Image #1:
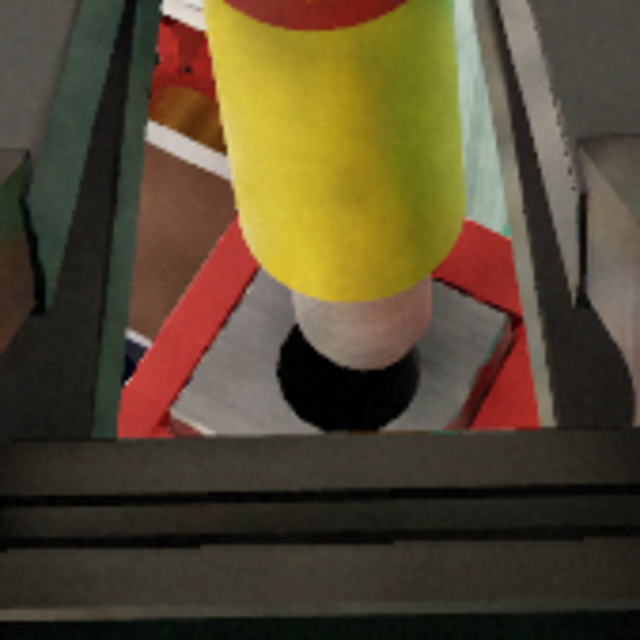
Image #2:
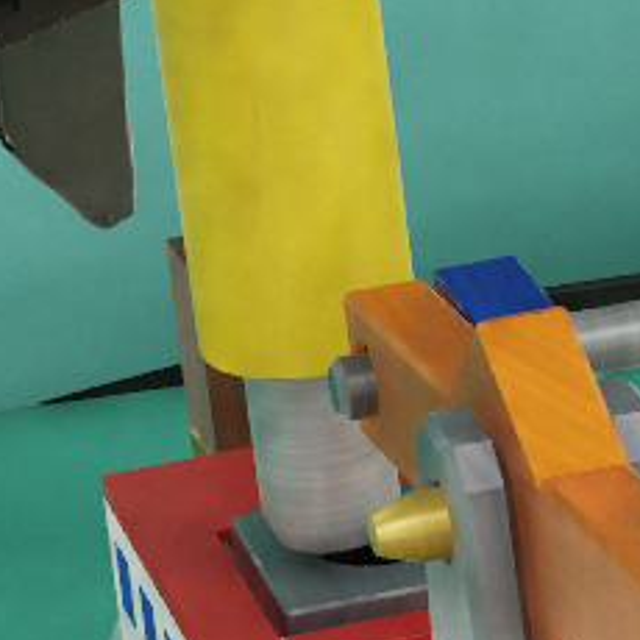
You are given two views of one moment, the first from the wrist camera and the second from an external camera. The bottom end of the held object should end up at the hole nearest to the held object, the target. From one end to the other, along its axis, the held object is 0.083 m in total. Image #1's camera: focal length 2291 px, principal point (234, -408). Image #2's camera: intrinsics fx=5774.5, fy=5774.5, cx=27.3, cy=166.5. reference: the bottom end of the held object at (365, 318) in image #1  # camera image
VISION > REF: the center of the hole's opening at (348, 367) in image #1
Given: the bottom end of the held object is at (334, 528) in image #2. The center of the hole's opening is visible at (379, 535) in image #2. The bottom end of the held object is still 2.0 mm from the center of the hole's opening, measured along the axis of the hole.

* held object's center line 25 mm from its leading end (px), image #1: (348, 178)
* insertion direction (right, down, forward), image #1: [0.10, 0.73, 0.67]
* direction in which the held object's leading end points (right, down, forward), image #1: [0.10, 0.74, 0.66]
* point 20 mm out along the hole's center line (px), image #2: (358, 353)
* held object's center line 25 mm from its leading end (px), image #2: (304, 299)
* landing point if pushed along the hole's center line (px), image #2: (336, 546)
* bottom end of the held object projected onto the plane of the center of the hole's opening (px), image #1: (366, 328)

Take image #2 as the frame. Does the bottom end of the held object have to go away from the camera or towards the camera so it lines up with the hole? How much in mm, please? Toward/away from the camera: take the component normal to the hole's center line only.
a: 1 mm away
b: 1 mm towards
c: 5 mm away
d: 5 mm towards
a

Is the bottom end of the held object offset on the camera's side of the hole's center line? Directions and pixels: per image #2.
yes

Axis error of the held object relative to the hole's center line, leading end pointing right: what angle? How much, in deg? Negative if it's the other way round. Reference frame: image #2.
1
